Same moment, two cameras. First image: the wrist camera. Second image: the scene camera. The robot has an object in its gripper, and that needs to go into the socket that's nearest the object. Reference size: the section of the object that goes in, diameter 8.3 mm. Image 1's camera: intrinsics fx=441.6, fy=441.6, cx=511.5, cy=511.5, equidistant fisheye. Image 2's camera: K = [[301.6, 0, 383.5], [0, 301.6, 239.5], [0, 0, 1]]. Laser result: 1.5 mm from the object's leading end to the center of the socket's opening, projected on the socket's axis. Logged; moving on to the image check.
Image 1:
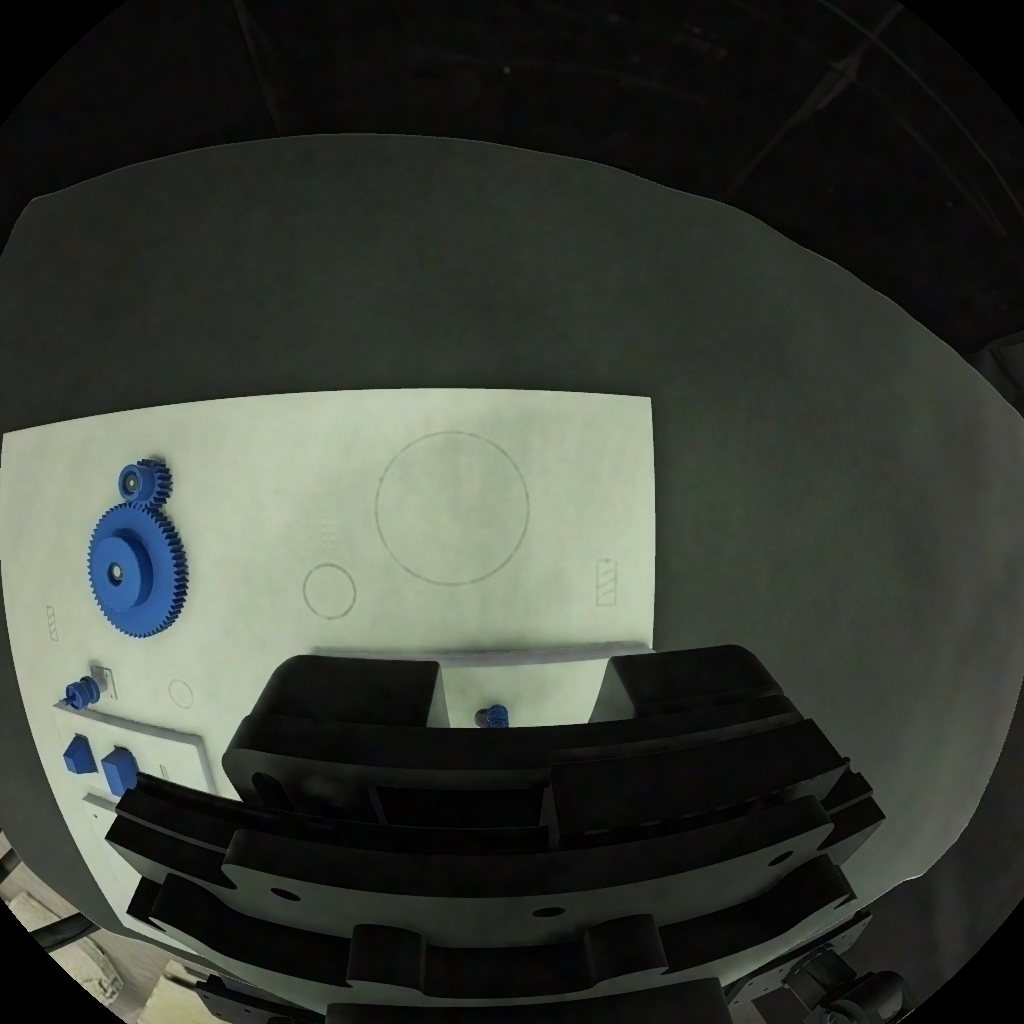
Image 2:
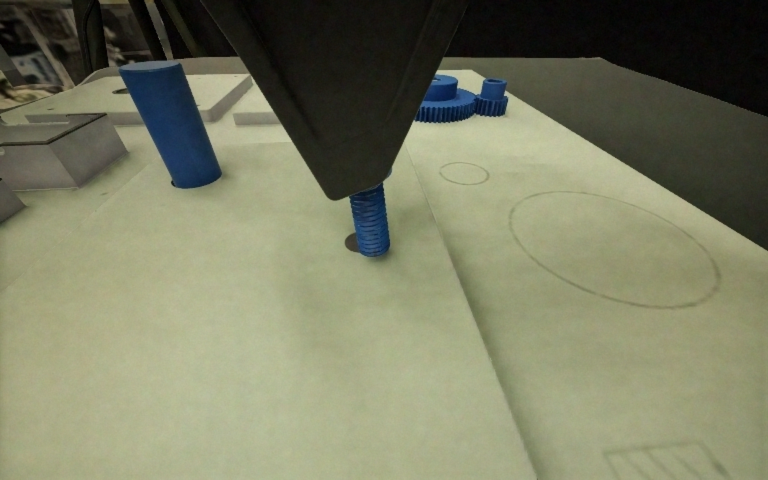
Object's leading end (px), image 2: [374, 247]
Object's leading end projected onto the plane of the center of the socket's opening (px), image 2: [374, 251]
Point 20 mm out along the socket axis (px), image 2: [357, 175]
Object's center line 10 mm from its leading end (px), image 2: [369, 214]
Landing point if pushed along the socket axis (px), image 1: [496, 710]
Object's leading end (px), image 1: [497, 712]
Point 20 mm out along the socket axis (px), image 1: [489, 742]
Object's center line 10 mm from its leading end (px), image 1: [497, 725]
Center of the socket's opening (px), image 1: [485, 718]
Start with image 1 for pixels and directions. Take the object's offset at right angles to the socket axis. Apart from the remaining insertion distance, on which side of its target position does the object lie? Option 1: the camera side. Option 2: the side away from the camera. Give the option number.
1
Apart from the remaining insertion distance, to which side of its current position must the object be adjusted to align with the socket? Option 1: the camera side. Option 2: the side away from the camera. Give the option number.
2
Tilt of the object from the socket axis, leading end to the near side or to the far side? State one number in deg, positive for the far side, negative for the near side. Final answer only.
-5
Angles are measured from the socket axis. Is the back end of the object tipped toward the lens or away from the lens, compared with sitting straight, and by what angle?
Away from the lens, 5°
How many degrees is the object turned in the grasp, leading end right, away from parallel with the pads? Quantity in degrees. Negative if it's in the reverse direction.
1
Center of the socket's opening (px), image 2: [361, 241]
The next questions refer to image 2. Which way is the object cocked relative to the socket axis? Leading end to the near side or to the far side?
Near side
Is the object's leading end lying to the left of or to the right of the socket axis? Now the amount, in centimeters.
Right, 0.3 cm
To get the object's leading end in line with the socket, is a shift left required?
Yes
